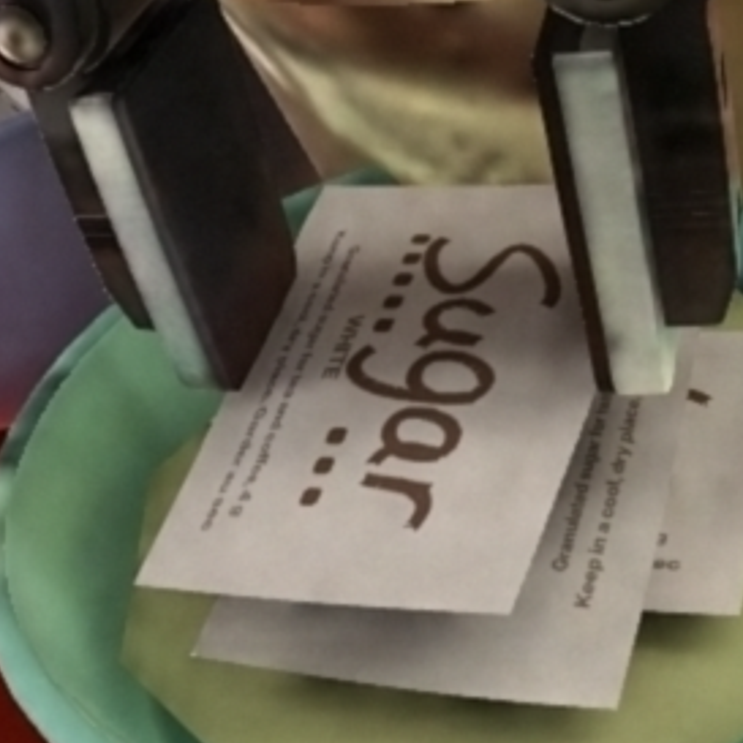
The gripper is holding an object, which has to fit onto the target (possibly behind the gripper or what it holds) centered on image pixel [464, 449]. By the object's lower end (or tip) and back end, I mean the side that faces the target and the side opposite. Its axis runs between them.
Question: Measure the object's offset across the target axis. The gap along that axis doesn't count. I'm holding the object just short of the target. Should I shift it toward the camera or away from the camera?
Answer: I should shift it toward the camera.
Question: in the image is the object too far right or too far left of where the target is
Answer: too far left
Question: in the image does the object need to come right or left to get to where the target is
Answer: right
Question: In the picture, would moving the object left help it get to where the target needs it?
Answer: No
